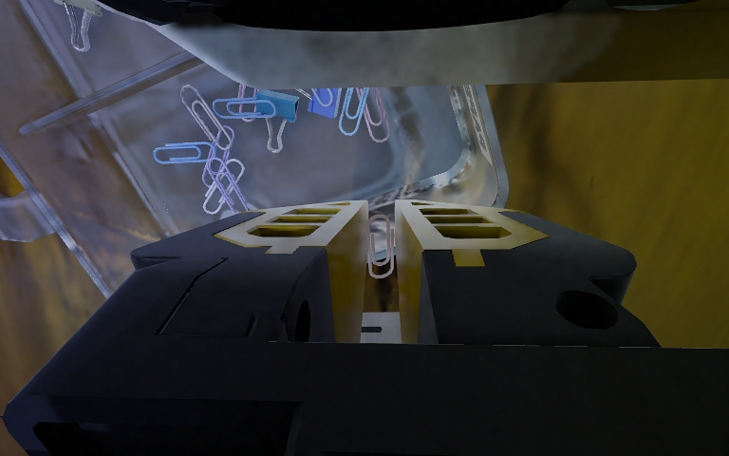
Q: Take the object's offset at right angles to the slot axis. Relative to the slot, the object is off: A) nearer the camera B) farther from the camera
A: B
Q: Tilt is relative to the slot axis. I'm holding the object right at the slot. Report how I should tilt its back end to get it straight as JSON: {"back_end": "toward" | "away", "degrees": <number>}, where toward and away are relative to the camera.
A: {"back_end": "away", "degrees": 2.5}
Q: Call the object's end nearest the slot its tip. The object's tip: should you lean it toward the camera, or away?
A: toward
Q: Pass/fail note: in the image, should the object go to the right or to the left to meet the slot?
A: To the left
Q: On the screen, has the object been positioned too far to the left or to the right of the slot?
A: It has been positioned too far to the right.
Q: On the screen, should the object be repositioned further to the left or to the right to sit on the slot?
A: It should be repositioned further to the left.
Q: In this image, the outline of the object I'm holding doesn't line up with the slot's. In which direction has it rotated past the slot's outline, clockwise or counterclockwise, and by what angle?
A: Counterclockwise, 15.9°.
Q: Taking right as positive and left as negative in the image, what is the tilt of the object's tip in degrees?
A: -4.1°
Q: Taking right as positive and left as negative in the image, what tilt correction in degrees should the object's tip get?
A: 4.1°
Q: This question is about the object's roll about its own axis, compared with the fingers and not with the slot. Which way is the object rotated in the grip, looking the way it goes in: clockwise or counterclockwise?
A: counterclockwise
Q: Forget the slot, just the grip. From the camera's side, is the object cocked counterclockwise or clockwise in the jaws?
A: counterclockwise
